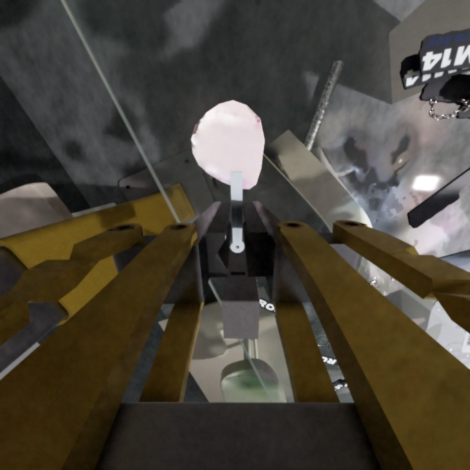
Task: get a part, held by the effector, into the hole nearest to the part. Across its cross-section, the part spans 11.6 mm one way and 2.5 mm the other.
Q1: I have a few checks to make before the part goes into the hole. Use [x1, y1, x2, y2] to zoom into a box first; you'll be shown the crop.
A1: [190, 190, 320, 320]
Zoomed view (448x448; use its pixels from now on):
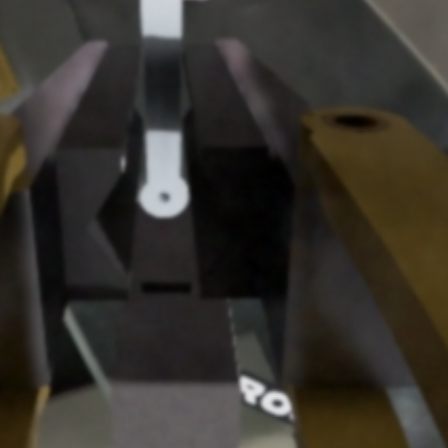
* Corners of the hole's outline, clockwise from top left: [140, 282], [191, 282], [191, 293], [139, 293]
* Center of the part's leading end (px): [164, 214]
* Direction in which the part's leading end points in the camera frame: [0.02, 0.87, 0.49]
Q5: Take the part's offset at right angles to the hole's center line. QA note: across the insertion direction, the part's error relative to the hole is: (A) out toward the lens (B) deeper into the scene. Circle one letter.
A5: A
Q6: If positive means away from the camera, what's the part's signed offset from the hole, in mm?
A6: -6 mm
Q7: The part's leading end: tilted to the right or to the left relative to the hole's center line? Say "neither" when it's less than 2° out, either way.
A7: neither
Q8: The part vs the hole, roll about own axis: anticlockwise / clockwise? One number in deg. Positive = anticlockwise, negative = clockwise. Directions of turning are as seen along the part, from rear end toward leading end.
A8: +1
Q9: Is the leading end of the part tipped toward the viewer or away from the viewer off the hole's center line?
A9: Away
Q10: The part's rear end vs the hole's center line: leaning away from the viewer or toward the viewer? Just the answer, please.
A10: Toward
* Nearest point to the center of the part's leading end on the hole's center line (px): [165, 203]
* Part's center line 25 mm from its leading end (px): [163, 125]
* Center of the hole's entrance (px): [166, 287]
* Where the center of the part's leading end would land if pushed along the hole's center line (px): [165, 301]
